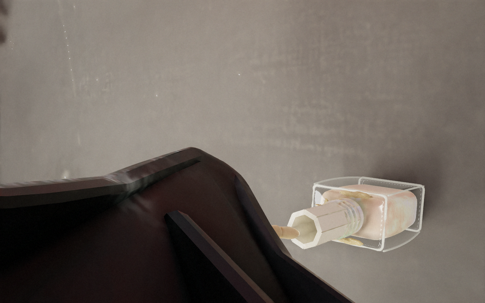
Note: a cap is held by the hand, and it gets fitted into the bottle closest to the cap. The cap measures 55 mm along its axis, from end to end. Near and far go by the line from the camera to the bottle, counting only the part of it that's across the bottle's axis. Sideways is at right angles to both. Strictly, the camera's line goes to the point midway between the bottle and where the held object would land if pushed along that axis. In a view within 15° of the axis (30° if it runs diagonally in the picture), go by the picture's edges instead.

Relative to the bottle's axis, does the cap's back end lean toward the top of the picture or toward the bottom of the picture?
Up

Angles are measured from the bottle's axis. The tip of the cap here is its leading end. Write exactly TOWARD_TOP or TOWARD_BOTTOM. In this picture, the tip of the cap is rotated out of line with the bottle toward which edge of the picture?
TOWARD_BOTTOM

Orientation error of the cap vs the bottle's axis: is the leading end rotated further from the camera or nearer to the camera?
Further

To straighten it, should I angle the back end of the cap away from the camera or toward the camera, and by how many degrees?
Away from the camera, 6 degrees

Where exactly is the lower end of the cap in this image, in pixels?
[295, 233]

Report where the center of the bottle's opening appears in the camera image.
[304, 229]

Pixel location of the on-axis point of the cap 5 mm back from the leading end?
[286, 232]

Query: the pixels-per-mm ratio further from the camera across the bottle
3.0

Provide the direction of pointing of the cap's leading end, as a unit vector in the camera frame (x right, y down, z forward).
[0.58, 0.16, 0.80]

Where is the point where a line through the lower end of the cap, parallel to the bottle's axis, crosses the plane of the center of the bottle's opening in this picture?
[305, 230]

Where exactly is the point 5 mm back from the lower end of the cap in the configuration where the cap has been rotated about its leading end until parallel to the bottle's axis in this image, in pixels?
[285, 236]

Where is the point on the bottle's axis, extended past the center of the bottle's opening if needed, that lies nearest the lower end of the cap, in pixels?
[294, 232]

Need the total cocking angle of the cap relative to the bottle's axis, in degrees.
11
